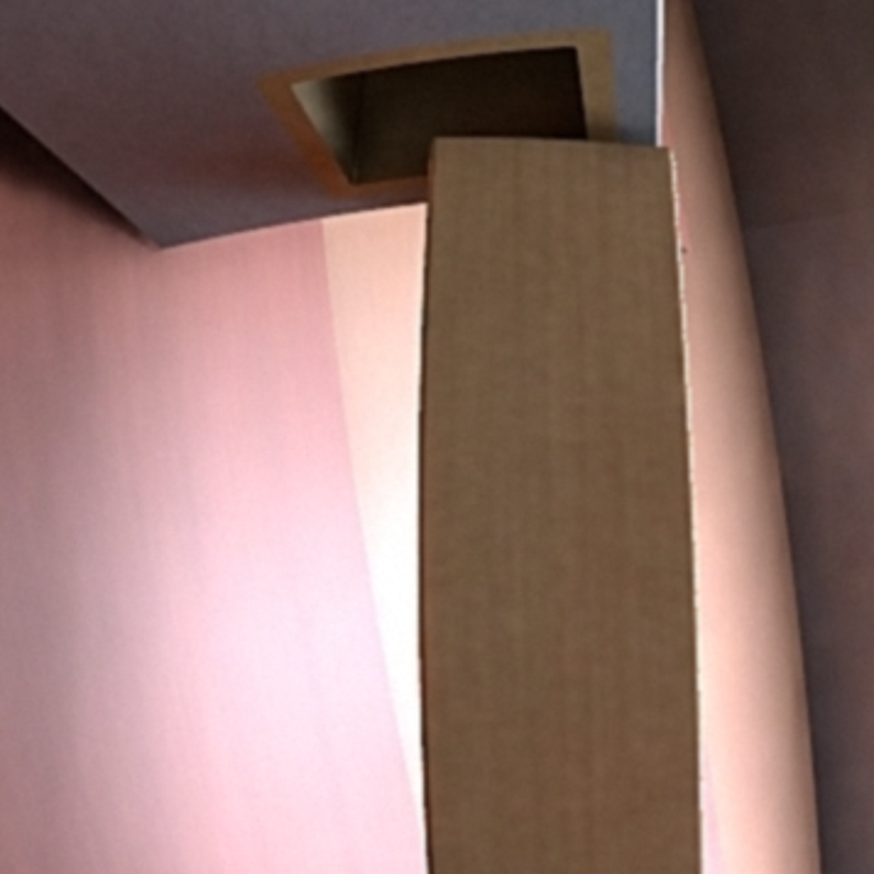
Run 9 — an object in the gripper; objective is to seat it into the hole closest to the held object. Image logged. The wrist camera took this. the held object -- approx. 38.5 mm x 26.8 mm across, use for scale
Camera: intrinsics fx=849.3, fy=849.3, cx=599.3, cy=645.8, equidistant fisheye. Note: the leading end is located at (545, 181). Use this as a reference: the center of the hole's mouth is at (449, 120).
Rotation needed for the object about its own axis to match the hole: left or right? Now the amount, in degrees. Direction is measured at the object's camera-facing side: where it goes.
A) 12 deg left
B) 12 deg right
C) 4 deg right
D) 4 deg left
A
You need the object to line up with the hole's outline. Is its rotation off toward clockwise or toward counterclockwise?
It's off toward clockwise.
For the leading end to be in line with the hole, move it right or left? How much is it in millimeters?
16 mm left
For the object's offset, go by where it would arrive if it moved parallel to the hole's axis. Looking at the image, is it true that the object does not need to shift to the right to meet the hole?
Yes
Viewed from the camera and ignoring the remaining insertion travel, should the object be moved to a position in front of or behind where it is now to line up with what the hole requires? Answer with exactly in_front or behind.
in_front
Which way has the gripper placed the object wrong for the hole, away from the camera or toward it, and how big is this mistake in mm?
Away from the camera, 16 mm.
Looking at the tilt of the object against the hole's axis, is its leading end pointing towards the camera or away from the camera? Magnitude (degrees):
0 deg
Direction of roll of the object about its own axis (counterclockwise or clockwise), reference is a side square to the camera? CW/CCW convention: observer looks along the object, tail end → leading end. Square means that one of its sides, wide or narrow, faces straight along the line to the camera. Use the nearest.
clockwise
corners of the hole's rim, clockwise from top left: (289, 84), (576, 45), (590, 161), (351, 186)
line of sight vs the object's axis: 57 deg
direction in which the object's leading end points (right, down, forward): [-0.03, -1.00, 0.03]
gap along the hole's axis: 1 mm
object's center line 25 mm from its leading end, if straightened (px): (546, 307)
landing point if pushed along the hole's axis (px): (545, 175)
